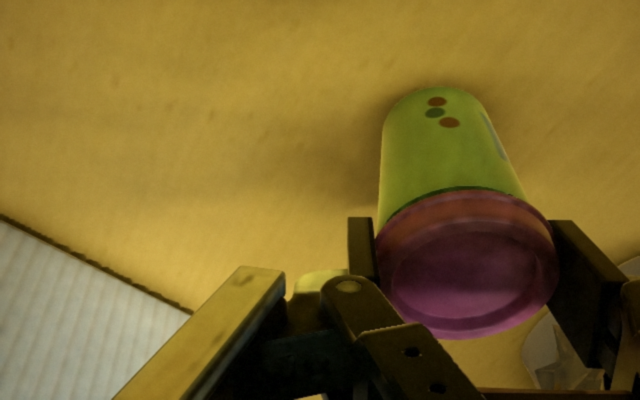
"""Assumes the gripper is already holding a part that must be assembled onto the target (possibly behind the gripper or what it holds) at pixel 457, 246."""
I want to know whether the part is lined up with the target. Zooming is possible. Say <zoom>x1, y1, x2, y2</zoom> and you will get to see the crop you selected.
<zoom>300, 60, 640, 400</zoom>
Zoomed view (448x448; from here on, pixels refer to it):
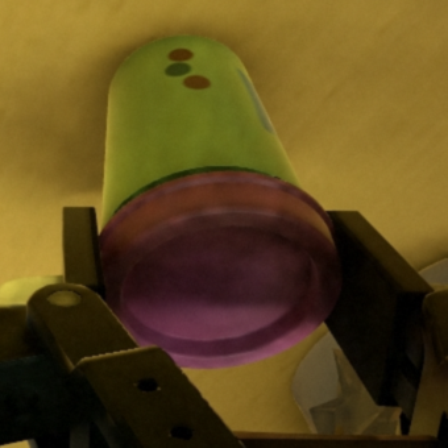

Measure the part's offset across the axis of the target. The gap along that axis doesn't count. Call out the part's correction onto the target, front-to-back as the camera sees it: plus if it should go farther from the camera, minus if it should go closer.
+1.8 mm

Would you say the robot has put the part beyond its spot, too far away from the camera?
No
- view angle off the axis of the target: 47°
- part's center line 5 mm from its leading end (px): [215, 281]

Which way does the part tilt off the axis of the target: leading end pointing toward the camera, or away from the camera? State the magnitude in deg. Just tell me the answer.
1° away
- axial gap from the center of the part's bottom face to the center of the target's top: 6.3 mm
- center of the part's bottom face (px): [211, 262]
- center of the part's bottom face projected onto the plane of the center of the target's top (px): [206, 240]
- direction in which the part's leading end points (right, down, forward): [0.02, -0.65, 0.76]

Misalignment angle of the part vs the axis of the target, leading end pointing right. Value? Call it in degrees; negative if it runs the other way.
-1
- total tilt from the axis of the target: 1°
